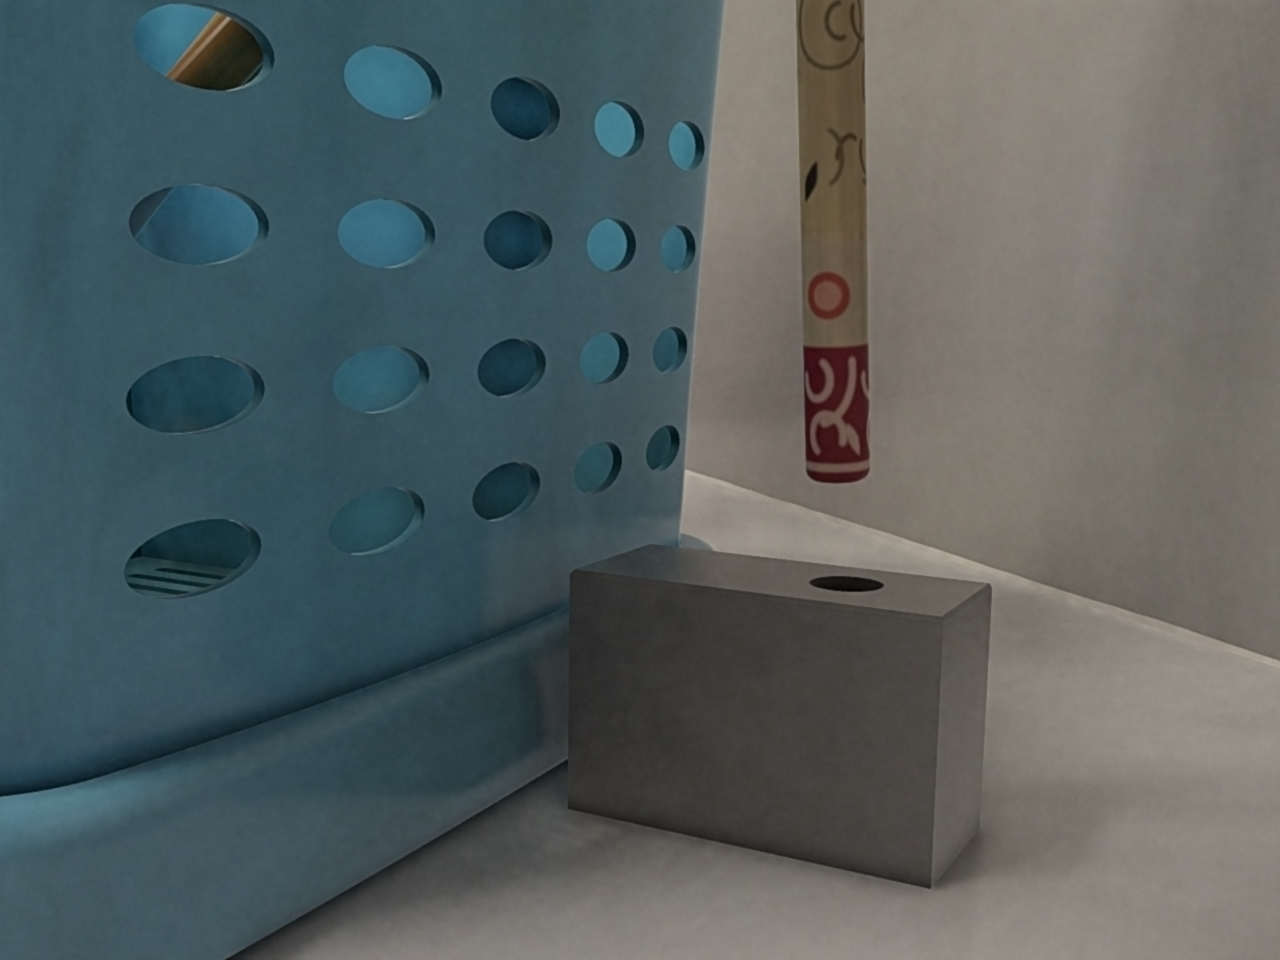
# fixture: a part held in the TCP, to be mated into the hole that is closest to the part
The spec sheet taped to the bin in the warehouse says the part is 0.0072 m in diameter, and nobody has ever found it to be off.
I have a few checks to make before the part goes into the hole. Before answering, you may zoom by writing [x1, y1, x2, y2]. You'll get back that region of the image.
[620, 190, 1090, 660]
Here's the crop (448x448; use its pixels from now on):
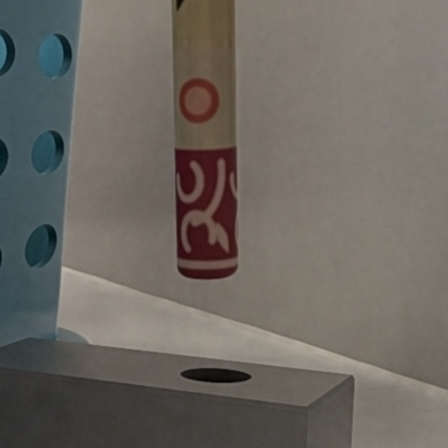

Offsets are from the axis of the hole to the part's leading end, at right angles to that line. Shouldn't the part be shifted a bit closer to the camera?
Yes

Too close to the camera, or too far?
Too far.

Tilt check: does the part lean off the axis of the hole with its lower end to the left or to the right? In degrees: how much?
3° right

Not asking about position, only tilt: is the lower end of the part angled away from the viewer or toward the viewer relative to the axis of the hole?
away

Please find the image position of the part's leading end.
(207, 276)

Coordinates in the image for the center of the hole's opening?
(215, 375)

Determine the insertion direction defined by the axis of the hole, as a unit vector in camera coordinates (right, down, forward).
[-0.02, 0.99, 0.14]

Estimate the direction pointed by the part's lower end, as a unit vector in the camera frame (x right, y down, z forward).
[0.04, 0.98, 0.18]

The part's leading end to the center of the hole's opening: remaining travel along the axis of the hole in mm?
11.9 mm

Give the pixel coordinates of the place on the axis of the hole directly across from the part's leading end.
(219, 277)

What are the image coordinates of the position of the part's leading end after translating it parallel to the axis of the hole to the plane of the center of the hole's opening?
(204, 373)
